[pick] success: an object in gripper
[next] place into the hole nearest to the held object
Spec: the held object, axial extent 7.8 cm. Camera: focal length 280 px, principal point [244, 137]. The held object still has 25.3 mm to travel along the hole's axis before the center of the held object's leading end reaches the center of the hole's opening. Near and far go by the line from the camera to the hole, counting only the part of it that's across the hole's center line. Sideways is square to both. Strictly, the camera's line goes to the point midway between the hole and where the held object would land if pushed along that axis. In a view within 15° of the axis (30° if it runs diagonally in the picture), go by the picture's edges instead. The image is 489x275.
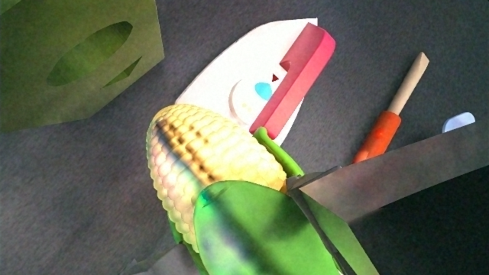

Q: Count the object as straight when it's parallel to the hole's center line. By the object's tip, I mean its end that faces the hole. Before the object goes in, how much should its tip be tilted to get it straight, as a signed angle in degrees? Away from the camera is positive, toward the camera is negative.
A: -10.1°

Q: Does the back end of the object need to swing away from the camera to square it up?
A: Yes

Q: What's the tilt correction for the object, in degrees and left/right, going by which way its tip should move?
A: 3.0° left

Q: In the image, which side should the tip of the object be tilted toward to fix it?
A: Left

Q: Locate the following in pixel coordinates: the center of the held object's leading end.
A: [160, 110]

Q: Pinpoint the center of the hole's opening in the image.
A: [92, 54]

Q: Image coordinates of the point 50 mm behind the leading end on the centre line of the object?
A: [256, 228]

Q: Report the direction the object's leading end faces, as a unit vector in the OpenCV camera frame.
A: [-0.62, -0.78, -0.07]

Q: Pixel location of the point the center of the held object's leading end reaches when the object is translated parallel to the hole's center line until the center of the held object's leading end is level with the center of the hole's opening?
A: [101, 45]

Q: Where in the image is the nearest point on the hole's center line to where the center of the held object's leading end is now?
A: [151, 118]
